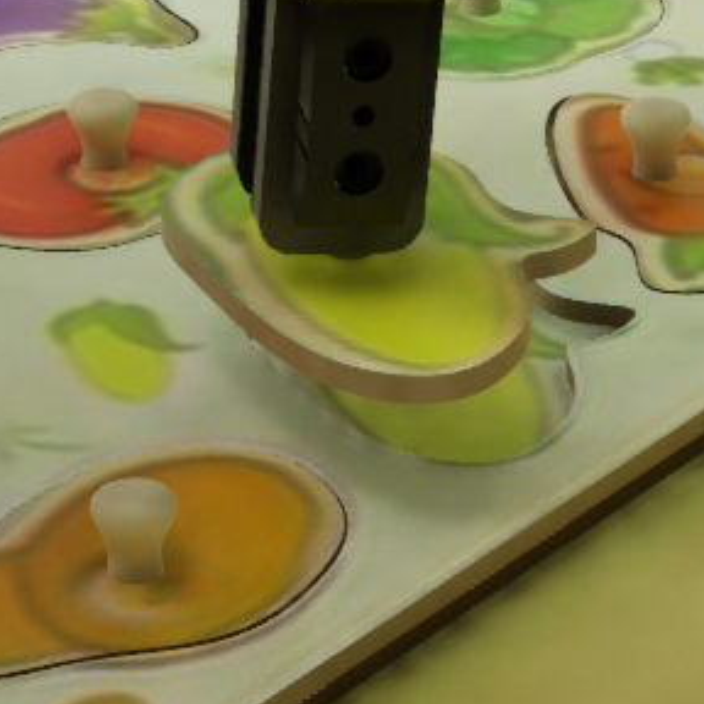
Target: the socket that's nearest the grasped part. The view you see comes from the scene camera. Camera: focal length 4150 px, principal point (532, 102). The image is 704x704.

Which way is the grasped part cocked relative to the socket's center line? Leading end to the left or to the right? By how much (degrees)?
1° right
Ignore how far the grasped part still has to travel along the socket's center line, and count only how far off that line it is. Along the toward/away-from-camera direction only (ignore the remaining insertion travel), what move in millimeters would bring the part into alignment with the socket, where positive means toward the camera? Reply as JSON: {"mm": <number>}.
{"mm": -23.1}
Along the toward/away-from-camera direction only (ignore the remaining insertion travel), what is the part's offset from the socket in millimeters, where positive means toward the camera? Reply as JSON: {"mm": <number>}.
{"mm": 23.1}
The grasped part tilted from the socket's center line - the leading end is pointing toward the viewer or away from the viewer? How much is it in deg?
0°
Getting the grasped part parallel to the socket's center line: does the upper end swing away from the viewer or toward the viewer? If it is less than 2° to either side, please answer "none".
none
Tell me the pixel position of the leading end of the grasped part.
(367, 267)
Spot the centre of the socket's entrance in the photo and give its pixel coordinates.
(415, 324)
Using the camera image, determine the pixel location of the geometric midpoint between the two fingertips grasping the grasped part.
(327, 163)
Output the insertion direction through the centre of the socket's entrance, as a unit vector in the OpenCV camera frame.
[-0.01, 0.92, 0.39]
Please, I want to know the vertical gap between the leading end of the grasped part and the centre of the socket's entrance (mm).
19.8
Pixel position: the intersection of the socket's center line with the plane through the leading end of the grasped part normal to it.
(414, 197)
